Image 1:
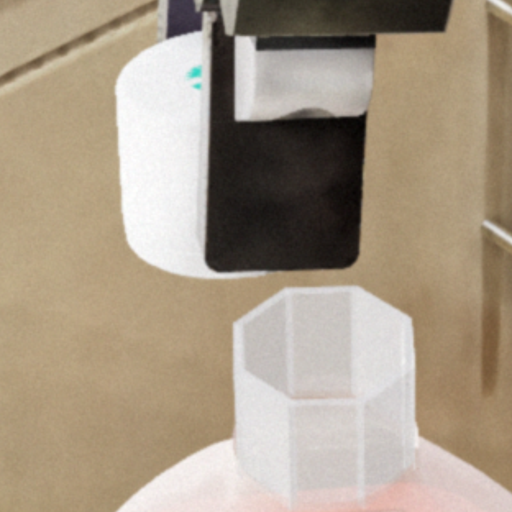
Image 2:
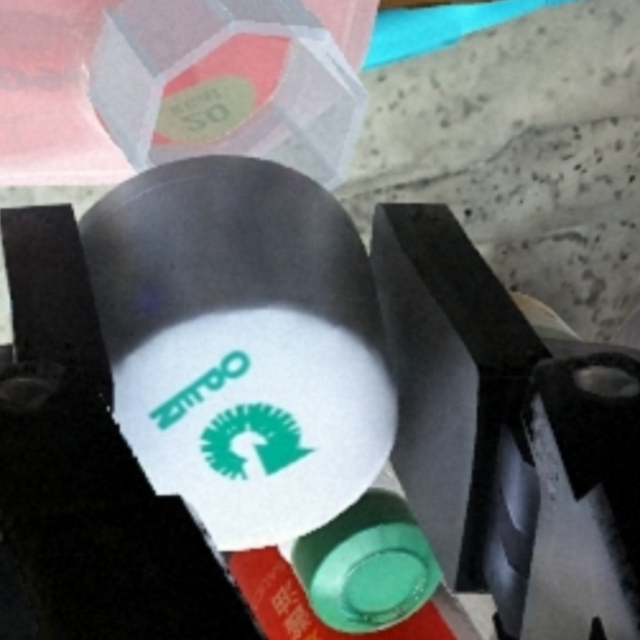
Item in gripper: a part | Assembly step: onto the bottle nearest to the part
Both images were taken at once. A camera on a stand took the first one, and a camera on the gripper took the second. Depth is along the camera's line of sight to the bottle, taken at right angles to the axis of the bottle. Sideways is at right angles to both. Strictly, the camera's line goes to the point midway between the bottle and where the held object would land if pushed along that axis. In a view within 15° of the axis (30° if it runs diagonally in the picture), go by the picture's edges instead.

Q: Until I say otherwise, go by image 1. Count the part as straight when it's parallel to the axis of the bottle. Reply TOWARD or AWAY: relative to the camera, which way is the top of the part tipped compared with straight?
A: AWAY

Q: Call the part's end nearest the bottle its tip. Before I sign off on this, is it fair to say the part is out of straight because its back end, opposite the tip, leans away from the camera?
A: Yes

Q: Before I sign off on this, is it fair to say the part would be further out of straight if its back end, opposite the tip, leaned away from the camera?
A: Yes

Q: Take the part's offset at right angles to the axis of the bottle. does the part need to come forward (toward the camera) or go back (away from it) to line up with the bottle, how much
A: forward, 8.0 mm

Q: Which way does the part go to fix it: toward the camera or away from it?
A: Toward the camera, 8.0 mm.

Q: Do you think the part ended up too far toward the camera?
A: No

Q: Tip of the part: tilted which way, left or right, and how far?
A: 4° to the right

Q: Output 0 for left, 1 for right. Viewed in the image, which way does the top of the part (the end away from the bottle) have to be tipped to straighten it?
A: 1

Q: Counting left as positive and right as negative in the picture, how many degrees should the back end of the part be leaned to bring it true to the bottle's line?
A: -4°

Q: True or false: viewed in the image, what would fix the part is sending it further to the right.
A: True
